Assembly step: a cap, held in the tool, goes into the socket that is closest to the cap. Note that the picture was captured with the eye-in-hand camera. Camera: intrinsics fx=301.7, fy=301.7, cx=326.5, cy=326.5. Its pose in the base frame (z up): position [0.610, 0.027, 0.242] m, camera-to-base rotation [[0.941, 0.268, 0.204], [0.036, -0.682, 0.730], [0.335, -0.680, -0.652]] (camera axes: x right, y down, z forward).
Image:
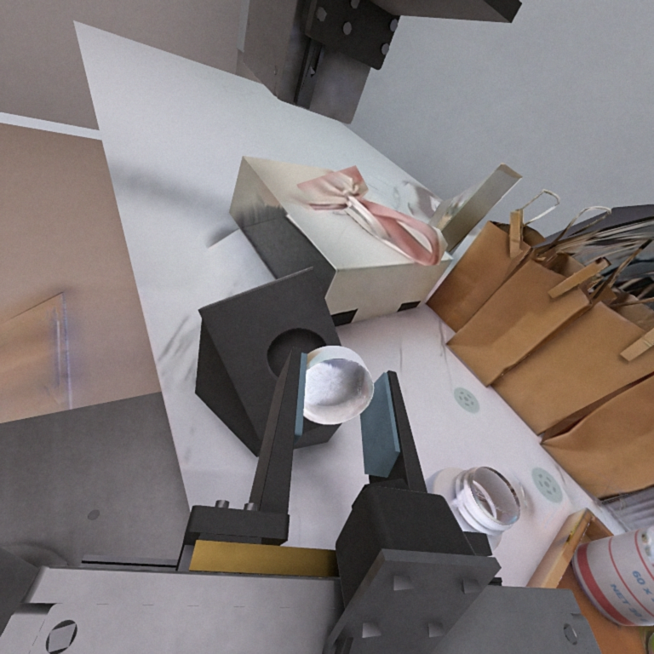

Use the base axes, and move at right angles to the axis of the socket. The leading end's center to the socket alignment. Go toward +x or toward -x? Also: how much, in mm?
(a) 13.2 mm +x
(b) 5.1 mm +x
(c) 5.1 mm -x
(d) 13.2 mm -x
d
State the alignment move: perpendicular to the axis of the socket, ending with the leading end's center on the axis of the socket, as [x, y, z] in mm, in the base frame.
[-13.2, -3.3, -5.3]
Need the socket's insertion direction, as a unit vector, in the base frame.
[0.00, 0.85, -0.53]
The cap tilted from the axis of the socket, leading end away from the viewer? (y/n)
No
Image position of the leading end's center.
[330, 377]
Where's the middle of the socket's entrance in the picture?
[298, 358]
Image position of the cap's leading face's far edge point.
[338, 404]
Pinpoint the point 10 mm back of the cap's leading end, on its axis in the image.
[333, 388]
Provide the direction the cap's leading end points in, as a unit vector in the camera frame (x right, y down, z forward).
[-0.13, -0.43, 0.90]
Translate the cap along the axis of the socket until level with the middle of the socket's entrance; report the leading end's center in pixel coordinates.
[321, 355]
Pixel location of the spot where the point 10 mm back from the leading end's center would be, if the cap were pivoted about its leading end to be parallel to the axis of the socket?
[333, 384]
